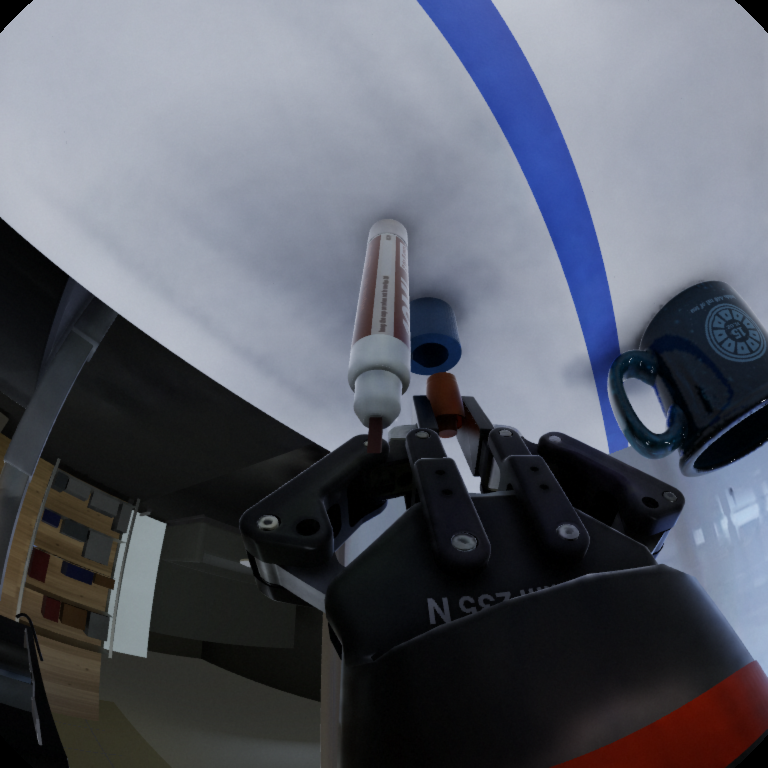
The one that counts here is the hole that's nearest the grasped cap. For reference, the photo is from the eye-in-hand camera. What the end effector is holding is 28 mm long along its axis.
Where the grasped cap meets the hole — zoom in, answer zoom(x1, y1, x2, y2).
zoom(350, 330, 490, 470)
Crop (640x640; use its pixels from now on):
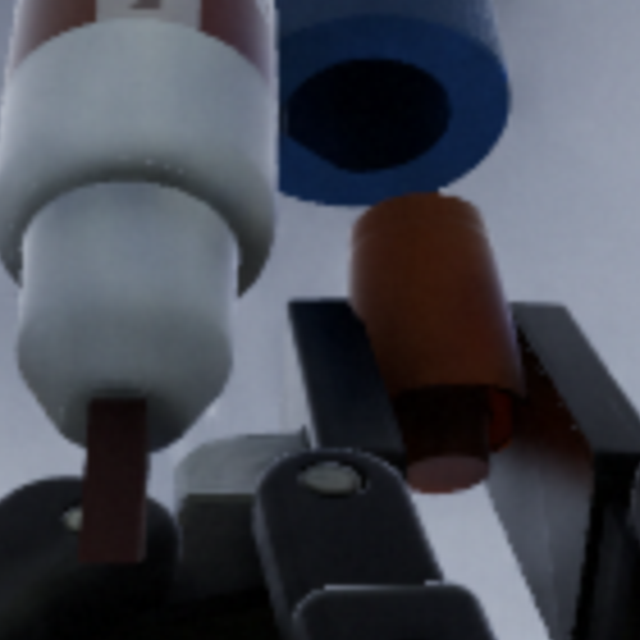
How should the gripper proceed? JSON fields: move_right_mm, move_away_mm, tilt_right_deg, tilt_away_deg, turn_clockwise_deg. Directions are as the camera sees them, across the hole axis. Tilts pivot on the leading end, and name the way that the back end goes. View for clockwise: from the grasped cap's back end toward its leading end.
{"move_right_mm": -4.1, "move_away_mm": 0.3, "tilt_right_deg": 0, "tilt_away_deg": -5, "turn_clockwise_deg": 0}
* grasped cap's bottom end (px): (417, 231)
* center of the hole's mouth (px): (367, 117)
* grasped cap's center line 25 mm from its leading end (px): (442, 445)
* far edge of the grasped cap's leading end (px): (420, 269)
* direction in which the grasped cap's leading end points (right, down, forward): [-0.01, -0.84, 0.54]
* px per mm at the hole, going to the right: 8.9
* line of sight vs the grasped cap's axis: 57.1 degrees
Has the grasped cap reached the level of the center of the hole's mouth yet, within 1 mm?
no
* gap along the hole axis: 17.2 mm
